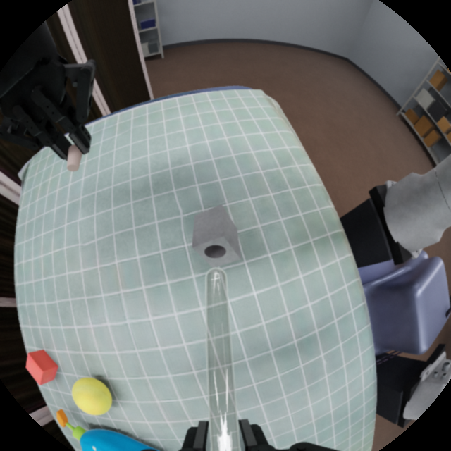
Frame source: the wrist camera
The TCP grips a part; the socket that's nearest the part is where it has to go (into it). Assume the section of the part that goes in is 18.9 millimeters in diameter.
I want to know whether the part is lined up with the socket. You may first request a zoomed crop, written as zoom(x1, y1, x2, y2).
zoom(160, 200, 300, 340)
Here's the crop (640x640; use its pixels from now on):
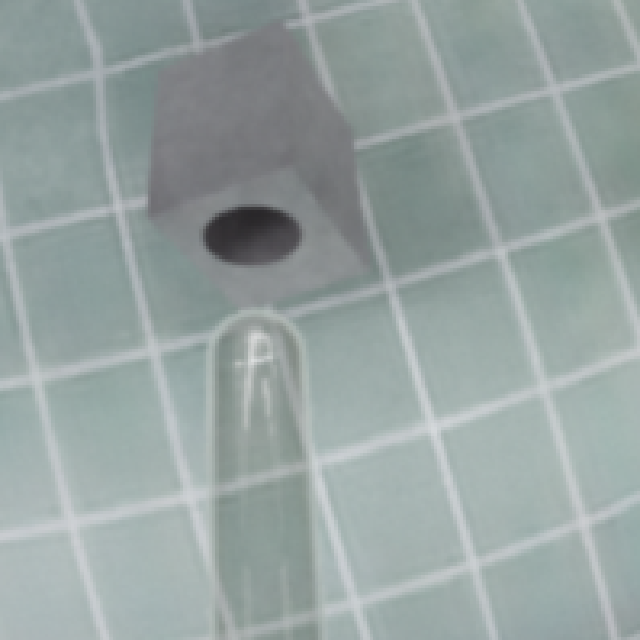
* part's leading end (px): [254, 316]
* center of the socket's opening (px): [252, 237]
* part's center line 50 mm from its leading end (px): [264, 564]
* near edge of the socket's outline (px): [251, 206]
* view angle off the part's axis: 58 degrees
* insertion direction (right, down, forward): [-0.06, -0.71, 0.70]
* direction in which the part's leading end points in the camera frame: [-0.06, -0.71, 0.71]
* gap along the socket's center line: 21.1 mm
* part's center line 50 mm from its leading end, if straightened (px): [265, 564]

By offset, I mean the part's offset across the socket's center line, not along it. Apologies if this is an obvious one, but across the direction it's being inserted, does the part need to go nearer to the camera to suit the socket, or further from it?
further
